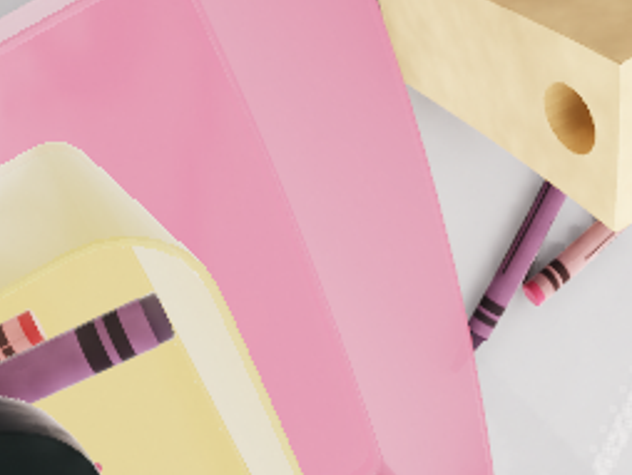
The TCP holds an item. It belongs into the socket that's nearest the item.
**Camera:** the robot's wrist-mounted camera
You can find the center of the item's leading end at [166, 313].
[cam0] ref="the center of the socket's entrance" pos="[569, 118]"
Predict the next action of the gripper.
Swing the item's rear end 2° toward the bottom of the picture, pivoting on its leading end. Shift the item 2 mm toward the bottom of the picture and 4 mm to the near side. Then push it straight in.
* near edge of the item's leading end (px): [166, 313]
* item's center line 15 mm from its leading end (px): [79, 353]
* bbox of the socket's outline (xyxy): [543, 82, 595, 154]
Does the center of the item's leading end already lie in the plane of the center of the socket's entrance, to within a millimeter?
no
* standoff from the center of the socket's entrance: 78 mm
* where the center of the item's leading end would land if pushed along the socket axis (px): [553, 113]
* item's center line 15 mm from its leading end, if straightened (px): [80, 357]
